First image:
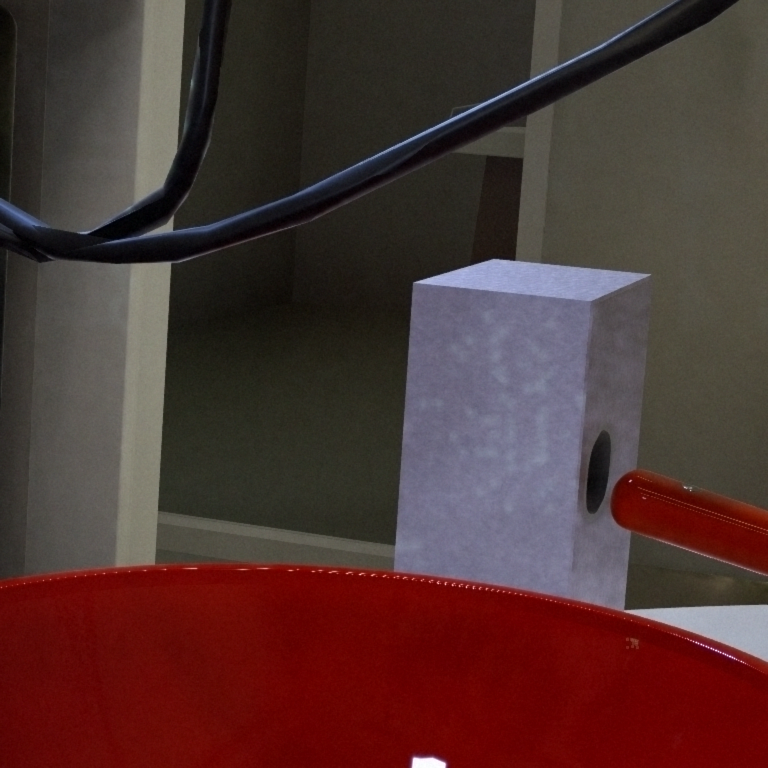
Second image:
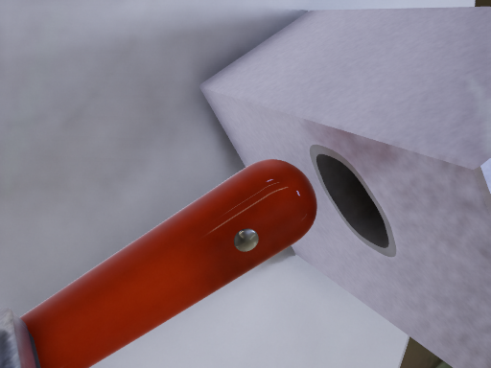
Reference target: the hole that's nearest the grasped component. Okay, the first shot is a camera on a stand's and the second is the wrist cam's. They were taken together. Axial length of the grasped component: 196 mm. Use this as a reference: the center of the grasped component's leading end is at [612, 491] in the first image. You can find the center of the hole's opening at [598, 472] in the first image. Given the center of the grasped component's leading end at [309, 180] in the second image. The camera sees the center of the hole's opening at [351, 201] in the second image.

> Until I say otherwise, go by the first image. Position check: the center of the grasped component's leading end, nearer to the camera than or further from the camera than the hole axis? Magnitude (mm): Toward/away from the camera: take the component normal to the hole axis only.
nearer, 8.1 mm
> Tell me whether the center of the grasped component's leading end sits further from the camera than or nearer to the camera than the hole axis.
nearer
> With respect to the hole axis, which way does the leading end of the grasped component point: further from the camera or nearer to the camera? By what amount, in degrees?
nearer, 4°
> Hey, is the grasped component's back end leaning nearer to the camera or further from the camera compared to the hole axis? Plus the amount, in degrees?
further, 4°
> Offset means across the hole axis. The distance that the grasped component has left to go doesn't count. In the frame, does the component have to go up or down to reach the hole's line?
It has to go up in the frame.
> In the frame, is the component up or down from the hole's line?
It's down from the line in the frame.
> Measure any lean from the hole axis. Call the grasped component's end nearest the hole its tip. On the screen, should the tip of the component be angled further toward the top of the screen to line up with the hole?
No
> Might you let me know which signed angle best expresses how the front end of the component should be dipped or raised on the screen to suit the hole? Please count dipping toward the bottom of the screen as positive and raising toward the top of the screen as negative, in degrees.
+11°
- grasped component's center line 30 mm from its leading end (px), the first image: [740, 535]
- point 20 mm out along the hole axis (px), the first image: [684, 483]
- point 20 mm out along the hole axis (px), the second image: [275, 260]
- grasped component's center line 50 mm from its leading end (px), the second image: [95, 314]
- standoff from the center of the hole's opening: 5.3 mm
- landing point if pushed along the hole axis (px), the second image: [329, 165]
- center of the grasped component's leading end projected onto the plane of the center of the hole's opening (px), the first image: [589, 488]
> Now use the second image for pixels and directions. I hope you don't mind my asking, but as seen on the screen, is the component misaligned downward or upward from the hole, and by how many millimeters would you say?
Upward, 8.5 mm
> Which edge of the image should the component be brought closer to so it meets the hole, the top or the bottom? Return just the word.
bottom
